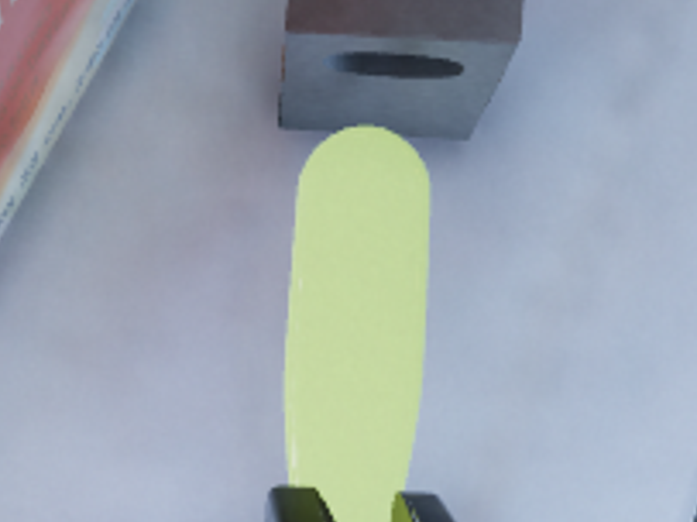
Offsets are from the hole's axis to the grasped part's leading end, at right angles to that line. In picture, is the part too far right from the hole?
No

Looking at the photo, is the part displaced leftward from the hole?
Yes
